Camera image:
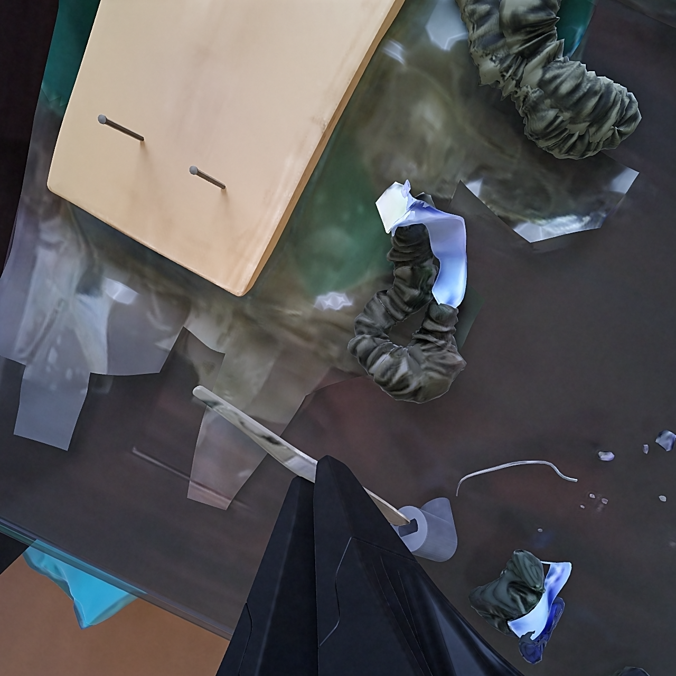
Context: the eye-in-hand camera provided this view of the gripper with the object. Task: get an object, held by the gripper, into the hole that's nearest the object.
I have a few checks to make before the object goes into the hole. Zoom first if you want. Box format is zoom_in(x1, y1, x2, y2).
zoom_in(360, 490, 460, 590)
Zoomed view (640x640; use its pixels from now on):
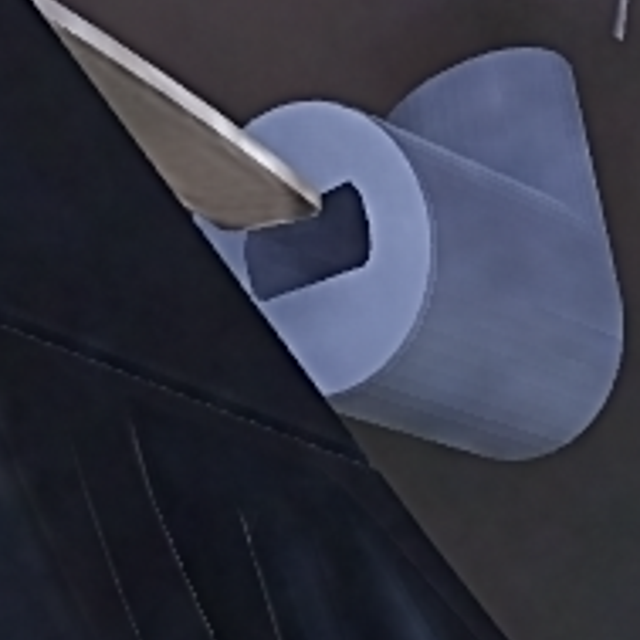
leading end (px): (287, 216)
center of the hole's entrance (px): (307, 245)
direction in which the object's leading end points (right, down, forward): [0.62, 0.58, 0.53]
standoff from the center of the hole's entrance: 13 mm
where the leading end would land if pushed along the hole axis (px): (392, 257)
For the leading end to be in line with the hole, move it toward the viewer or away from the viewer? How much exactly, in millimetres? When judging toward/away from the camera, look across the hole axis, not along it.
6 mm away
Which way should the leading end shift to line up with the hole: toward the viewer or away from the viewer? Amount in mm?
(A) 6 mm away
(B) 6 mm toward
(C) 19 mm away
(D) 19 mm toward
A
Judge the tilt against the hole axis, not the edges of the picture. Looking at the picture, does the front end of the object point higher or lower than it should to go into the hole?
lower
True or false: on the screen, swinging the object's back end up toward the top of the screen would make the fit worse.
True
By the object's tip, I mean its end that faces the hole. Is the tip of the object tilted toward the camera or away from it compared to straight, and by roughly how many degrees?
Toward the camera, 5°
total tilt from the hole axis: 8°
